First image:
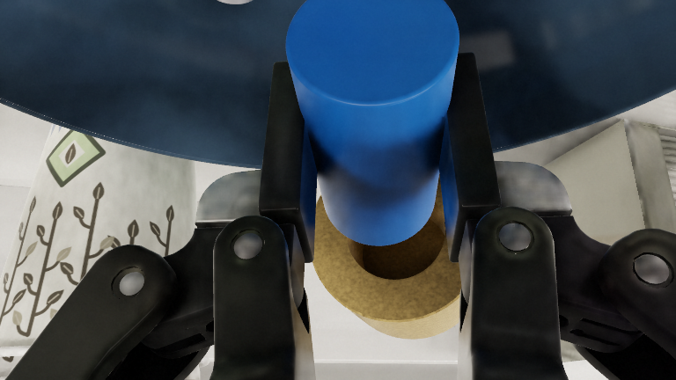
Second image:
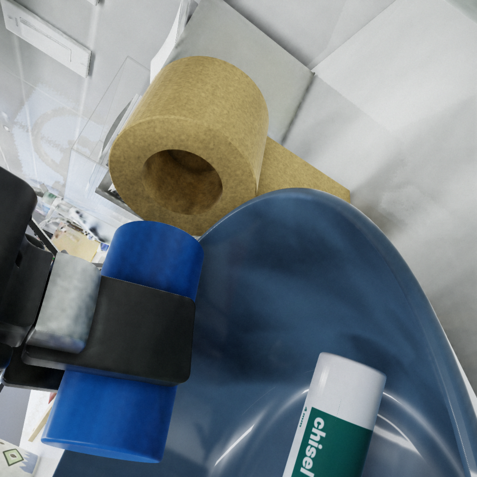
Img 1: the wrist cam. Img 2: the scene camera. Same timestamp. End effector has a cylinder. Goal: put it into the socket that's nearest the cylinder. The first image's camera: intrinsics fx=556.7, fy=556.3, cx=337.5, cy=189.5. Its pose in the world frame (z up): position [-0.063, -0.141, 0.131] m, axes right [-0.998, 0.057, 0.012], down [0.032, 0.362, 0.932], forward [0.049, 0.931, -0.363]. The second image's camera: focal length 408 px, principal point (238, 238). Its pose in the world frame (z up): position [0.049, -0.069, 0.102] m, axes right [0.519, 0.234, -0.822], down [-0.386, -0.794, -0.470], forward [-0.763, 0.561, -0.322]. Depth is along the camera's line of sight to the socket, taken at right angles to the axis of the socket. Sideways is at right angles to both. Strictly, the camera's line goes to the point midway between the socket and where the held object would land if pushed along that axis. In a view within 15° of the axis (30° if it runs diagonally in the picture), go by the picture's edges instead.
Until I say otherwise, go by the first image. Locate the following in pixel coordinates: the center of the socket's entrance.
(394, 230)

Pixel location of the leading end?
(378, 194)

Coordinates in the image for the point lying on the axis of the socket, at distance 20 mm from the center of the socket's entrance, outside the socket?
(385, 210)

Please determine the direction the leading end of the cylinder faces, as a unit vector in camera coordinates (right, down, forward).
[0.09, 0.46, 0.88]

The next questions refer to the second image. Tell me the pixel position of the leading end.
(159, 246)

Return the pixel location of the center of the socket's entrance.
(181, 184)

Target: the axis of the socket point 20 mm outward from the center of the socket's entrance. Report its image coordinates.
(168, 220)

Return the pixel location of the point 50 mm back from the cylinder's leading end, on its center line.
(114, 408)

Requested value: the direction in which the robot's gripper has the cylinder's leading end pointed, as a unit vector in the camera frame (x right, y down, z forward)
[0.13, -0.83, 0.55]

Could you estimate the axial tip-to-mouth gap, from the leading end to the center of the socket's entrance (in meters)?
0.032 m

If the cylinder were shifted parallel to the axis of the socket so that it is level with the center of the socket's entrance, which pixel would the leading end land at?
(183, 184)

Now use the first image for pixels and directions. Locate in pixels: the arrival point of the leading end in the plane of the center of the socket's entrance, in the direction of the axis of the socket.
(394, 229)

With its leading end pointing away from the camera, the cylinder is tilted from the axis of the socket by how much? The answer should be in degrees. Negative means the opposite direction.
-3

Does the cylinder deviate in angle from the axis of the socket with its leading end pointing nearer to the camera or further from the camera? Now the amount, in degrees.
nearer, 3°

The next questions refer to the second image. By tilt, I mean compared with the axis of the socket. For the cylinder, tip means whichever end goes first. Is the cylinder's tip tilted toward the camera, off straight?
Yes.

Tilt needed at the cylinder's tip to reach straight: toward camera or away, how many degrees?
Away, 9°
